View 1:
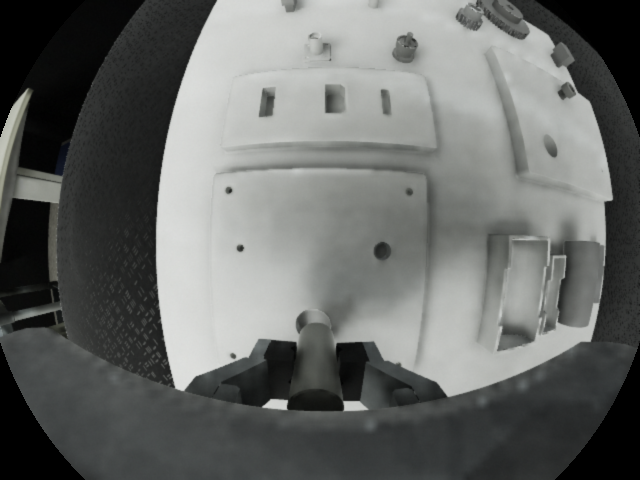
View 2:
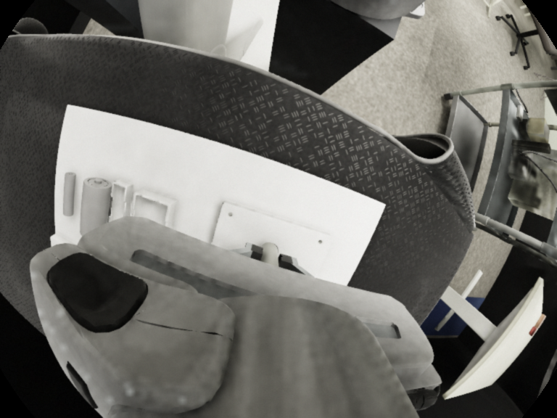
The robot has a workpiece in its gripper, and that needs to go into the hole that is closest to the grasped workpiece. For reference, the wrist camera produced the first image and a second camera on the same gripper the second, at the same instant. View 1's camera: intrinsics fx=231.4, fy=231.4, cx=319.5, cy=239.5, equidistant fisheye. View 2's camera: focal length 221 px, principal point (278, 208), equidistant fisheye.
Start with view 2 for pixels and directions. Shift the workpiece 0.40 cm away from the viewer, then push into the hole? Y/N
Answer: No. Swing the workpiece's tail end 3.1° to the right and 3.7° away from the viewer, pivoting on its leading end. Then make that move, and slide it straight in.

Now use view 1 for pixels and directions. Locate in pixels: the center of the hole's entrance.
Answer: (313, 325)

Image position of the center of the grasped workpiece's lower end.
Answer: (316, 337)

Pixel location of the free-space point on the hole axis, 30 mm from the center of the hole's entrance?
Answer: (305, 354)

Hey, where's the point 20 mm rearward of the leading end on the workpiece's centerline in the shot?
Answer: (316, 359)

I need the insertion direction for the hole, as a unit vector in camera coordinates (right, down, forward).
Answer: [0.07, -0.01, 1.00]

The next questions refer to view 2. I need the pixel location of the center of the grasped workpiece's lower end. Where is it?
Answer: (268, 250)

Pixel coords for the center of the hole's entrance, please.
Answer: (269, 250)

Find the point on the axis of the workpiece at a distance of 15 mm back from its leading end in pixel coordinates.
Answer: (268, 256)

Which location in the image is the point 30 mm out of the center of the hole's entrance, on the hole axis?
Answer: (271, 266)

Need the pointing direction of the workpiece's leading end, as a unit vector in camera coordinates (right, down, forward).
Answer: [-0.03, -0.21, 0.98]

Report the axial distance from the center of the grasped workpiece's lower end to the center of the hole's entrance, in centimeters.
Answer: 0.66

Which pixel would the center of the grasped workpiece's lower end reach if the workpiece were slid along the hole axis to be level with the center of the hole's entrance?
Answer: (268, 247)

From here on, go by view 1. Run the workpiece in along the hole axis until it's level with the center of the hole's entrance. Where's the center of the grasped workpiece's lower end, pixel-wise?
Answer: (317, 332)

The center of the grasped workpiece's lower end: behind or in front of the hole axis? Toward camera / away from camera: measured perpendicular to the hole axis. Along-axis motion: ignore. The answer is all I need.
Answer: Behind

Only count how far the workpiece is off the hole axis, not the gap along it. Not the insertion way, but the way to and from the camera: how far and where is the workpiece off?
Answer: 3.0 mm too far from the camera

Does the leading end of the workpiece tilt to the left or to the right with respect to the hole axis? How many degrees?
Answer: 4.6° left

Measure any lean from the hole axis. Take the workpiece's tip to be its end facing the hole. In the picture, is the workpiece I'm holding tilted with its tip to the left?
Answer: Yes
